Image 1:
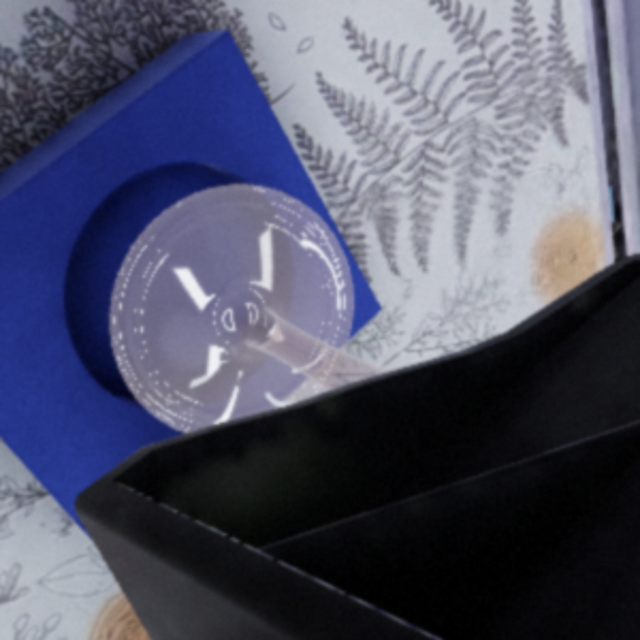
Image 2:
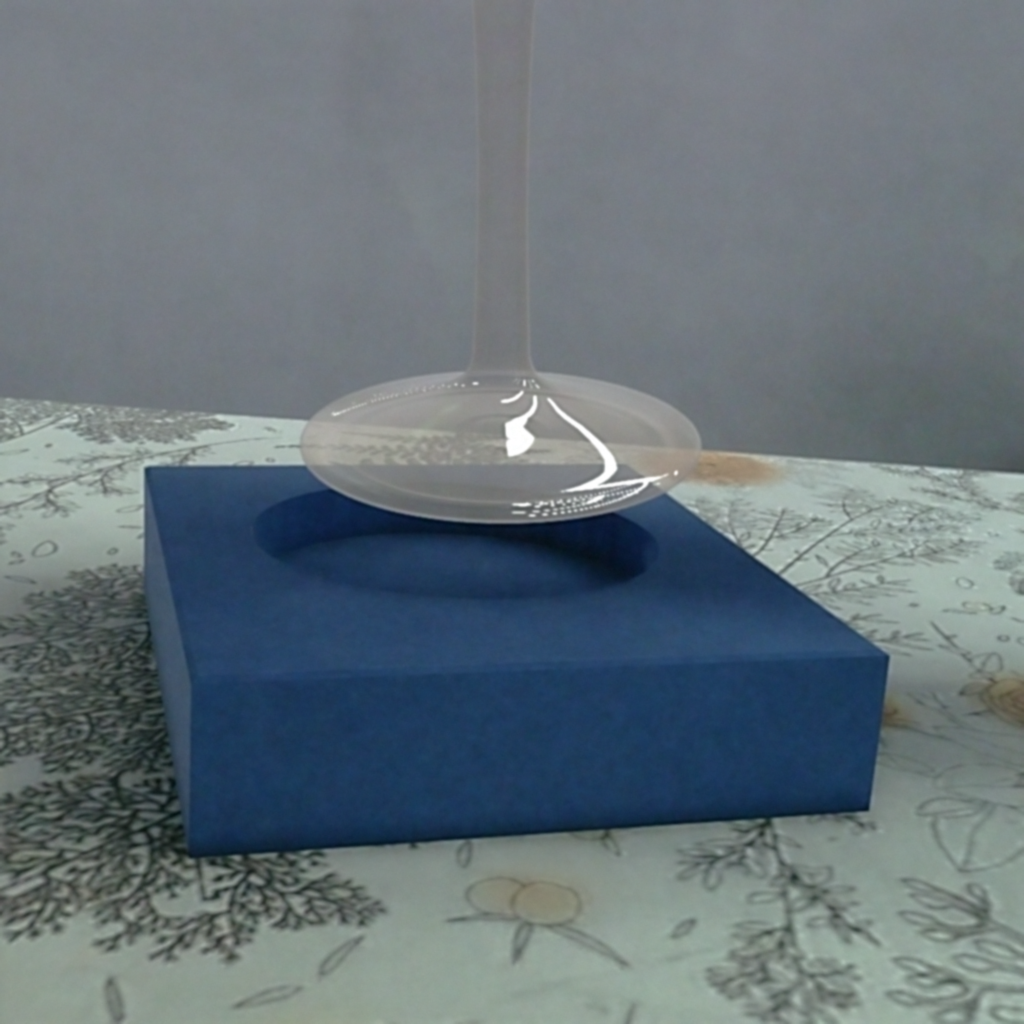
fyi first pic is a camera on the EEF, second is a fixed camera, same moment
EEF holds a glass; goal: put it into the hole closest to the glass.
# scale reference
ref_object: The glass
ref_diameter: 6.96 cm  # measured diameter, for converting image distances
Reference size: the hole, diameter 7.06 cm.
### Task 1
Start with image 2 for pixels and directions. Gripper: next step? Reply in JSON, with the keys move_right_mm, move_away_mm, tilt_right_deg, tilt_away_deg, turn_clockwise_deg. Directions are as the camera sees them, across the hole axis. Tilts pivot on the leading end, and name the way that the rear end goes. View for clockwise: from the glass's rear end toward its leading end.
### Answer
{"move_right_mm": -6.8, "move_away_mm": -5.6, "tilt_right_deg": 3, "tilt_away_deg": 8, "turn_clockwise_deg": 0}

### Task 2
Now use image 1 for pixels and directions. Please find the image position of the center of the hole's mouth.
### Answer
(186, 290)

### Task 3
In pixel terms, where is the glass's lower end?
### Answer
(235, 313)

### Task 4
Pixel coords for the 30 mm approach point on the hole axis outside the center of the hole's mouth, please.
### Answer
(239, 311)

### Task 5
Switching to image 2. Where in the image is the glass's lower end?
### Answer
(500, 446)

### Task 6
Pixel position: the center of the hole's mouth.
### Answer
(456, 533)

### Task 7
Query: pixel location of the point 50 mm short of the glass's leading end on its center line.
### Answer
(503, 158)

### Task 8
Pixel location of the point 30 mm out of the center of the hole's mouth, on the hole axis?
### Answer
(466, 363)

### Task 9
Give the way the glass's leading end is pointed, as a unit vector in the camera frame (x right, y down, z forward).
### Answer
[-0.01, 0.92, 0.39]

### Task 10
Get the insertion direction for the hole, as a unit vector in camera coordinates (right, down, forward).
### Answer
[-0.06, 0.96, 0.26]

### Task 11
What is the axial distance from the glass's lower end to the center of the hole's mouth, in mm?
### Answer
15 mm

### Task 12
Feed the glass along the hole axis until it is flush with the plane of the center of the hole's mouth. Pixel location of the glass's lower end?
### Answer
(495, 527)

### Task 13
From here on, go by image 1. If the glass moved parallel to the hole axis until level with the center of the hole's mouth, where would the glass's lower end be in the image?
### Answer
(210, 303)

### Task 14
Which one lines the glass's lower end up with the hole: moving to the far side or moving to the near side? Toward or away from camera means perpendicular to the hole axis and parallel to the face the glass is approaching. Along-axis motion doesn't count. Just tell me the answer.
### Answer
near side

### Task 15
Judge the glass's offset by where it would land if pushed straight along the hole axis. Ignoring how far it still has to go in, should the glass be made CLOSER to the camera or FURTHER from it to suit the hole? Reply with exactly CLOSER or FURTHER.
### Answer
CLOSER

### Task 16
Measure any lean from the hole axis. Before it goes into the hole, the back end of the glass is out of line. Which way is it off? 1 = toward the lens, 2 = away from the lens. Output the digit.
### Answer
1
